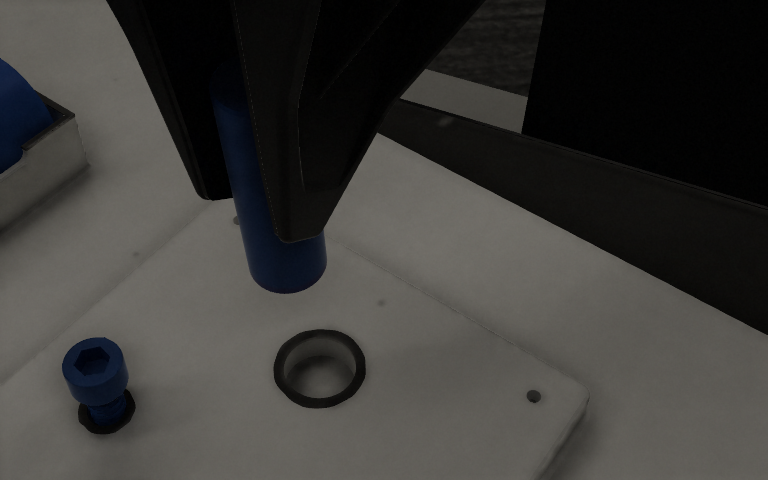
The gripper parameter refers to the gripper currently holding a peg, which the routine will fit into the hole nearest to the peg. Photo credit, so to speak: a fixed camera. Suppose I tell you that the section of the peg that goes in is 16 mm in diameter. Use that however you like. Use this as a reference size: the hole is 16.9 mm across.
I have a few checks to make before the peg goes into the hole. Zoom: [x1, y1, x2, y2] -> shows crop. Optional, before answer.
[130, 200, 410, 480]
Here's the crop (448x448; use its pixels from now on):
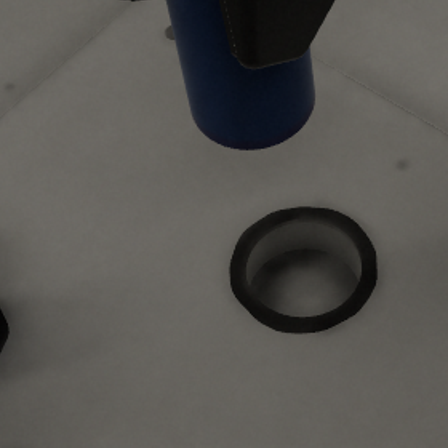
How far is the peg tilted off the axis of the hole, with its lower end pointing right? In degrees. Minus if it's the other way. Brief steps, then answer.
Lower end at (253, 100)
10 mm back along its center line: (245, 52)
If it were straight, that would be at (249, 49)
The difference has a component of 4.5 px left
At about 8.2 px/mm, that's 4.5 / 8.2 = 0.5 mm
Its tail end leans asin(0.5 / 10) = 3° that way, so its lower end points right
Final answer: +3
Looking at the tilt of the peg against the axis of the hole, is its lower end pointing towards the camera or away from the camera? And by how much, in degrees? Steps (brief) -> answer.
If it were straight, the peg would be seen about 39° from end-on
It's seen about 37° from end-on
Its tail end leans 39 - 37 = 2° towards the camera, so its lower end points away from the camera
Final answer: Away, 2°
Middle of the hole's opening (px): (303, 266)
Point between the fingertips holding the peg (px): (209, 29)
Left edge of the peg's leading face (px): (190, 106)
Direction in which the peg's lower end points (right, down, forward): [0.02, 0.61, 0.79]
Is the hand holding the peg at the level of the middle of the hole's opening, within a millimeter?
No
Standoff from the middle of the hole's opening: 39.9 mm
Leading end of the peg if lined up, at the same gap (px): (297, 96)
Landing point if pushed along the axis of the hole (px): (265, 271)
